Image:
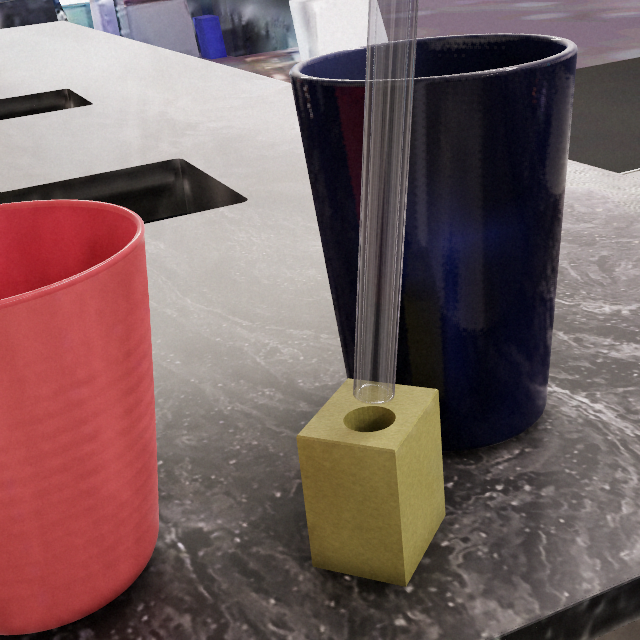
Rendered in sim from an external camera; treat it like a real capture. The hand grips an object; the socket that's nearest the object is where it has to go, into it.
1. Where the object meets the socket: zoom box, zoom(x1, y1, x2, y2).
zoom(240, 280, 520, 560)
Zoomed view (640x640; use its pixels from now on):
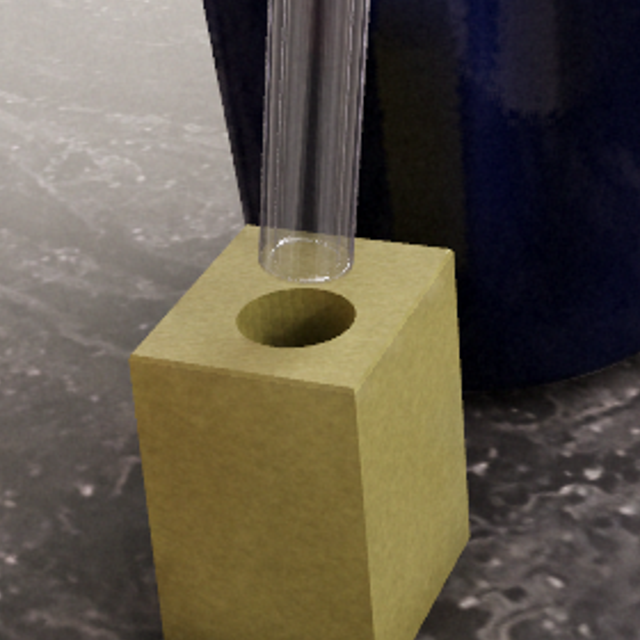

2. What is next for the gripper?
Tilt the object's upper end 7° left and 3° farther from the camera, pivoting on its bottom. Move the object 0.15 cm left and 0.44 cm farther from the camera. Then guide it straight in.
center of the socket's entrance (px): (295, 317)
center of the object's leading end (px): (305, 260)
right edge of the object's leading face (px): (353, 261)
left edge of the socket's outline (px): (235, 322)
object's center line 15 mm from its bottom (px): (312, 124)
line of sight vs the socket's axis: 61°
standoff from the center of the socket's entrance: 0.86 cm
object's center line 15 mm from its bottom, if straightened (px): (293, 121)
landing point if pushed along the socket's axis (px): (312, 337)
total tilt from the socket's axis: 7°
